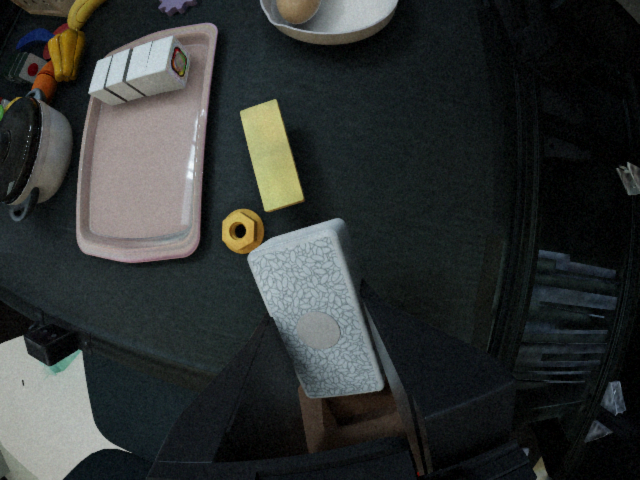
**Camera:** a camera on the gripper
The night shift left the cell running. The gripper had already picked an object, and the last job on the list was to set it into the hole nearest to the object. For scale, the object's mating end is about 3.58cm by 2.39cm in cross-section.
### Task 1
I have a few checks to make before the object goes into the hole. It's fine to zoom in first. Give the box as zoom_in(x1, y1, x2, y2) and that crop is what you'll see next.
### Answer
zoom_in(220, 180, 520, 480)
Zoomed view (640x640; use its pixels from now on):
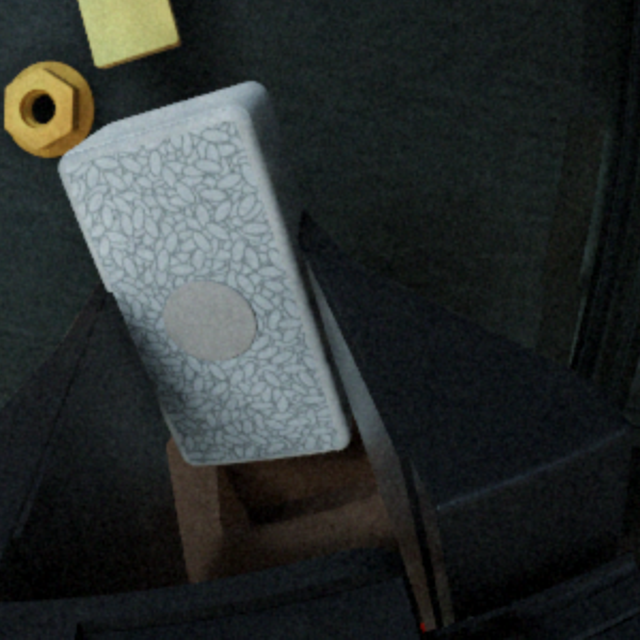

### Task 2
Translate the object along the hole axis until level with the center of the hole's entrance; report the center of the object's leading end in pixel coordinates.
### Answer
(291, 468)

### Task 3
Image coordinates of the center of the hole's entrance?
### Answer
(293, 473)

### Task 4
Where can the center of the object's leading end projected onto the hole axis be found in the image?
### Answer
(277, 433)

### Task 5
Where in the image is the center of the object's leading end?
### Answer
(275, 427)

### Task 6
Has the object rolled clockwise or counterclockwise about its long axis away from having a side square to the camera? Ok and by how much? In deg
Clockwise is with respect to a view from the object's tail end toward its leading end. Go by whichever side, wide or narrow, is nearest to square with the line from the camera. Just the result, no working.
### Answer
Clockwise, 21 deg

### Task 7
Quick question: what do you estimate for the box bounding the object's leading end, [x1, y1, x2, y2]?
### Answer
[188, 383, 355, 471]

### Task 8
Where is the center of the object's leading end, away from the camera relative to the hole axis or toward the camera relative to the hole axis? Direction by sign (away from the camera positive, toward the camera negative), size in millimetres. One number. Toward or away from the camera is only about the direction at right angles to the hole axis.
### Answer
+2

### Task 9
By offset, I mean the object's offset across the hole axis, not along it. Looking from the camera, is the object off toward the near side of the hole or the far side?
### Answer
Far side

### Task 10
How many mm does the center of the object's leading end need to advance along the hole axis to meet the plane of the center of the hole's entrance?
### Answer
17 mm

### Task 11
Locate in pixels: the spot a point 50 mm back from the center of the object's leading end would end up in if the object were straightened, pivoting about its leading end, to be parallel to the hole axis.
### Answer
(206, 253)

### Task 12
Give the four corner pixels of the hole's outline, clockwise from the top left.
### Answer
(215, 449), (359, 414), (382, 495), (220, 533)

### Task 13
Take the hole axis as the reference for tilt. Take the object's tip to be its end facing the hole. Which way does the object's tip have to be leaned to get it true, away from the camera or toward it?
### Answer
Away

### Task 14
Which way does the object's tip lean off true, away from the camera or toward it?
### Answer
Toward

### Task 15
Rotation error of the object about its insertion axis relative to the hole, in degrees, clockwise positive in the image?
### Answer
+12

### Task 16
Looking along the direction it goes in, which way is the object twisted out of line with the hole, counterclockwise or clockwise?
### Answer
It's twisted 12° clockwise out of line.

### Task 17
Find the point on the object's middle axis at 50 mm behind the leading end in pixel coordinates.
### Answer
(198, 224)
